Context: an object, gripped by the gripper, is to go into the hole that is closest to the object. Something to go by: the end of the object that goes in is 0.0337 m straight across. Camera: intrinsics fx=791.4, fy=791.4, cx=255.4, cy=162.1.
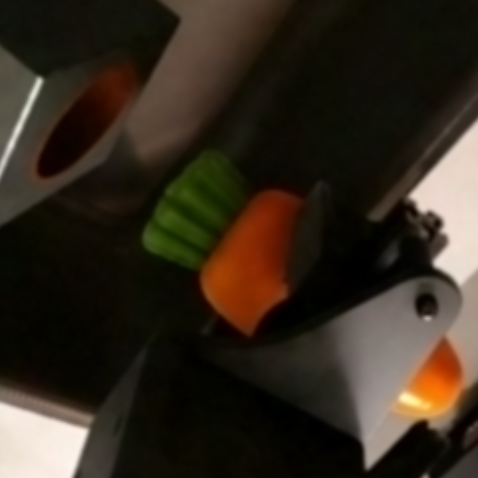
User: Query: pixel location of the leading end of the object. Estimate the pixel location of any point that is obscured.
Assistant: [167, 187]
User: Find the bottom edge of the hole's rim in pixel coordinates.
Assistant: [41, 177]
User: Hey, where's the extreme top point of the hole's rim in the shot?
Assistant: [133, 70]
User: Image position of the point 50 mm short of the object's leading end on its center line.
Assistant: [322, 300]
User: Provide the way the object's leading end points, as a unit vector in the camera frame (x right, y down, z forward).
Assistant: [-0.81, -0.59, 0.05]
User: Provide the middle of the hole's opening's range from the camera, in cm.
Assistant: 21.1 cm
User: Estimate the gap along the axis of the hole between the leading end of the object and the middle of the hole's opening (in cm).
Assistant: 2.62 cm
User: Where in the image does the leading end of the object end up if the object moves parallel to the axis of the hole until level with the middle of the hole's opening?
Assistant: [92, 125]
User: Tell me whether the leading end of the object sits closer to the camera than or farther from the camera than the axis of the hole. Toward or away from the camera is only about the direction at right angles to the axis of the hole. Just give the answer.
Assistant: farther
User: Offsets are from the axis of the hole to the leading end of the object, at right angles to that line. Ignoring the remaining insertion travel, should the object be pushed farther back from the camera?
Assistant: No.
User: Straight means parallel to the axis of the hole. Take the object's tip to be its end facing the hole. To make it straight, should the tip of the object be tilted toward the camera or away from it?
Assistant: The tip should be tilted 4° away from the camera.
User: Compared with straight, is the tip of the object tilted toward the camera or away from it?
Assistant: The tip is tilted 4° toward the camera.
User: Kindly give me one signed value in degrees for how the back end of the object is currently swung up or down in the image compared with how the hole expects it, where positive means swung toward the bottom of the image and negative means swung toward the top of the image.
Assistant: -3°
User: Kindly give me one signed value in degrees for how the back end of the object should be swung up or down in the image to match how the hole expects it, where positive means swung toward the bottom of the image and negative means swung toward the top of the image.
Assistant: +3°
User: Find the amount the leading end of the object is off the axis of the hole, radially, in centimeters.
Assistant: 0.47 cm
